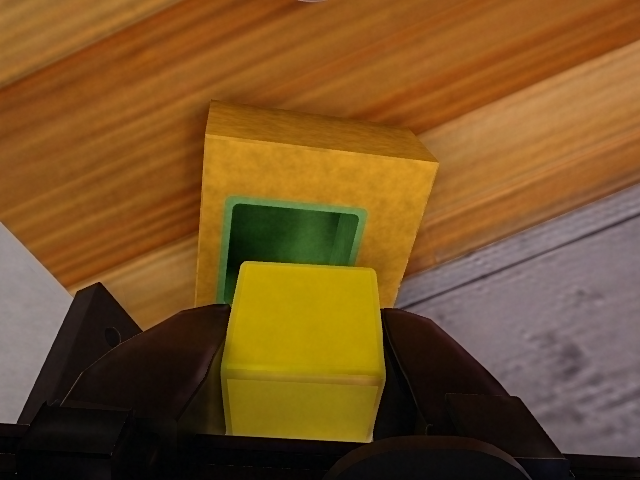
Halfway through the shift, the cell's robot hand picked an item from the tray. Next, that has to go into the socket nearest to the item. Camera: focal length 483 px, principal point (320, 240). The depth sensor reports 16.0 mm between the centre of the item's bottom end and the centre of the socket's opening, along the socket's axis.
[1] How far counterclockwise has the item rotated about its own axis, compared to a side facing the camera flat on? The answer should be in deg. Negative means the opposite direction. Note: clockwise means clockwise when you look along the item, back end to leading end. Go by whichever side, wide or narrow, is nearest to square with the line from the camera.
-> 0

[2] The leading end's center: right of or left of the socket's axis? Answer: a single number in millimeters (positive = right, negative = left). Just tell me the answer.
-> 2.3

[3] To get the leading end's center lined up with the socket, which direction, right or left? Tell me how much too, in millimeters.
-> Left, 2.3 mm

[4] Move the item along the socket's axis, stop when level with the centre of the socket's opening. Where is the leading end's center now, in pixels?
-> (299, 267)

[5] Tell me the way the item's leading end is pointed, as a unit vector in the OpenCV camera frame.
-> [0.02, -0.64, 0.77]

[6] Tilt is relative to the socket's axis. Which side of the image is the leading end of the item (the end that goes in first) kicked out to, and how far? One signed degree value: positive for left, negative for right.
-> -10°

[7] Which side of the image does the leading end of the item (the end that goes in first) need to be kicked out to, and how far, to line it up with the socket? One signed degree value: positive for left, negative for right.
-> 10°

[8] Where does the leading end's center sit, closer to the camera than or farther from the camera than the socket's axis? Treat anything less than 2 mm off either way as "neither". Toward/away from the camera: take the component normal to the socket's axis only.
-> Farther

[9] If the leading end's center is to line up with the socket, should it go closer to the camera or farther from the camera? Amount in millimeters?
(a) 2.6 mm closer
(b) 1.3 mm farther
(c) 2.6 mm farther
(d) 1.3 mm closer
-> a

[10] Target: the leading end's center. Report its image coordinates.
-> (306, 304)

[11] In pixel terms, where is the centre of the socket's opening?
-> (289, 260)

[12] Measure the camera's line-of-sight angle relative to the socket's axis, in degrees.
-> 34°

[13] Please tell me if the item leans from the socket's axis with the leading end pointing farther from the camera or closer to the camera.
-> Closer

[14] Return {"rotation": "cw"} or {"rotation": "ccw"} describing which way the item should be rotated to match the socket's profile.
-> {"rotation": "cw"}

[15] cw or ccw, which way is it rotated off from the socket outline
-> ccw

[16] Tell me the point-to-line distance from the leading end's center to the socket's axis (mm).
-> 3.5 mm
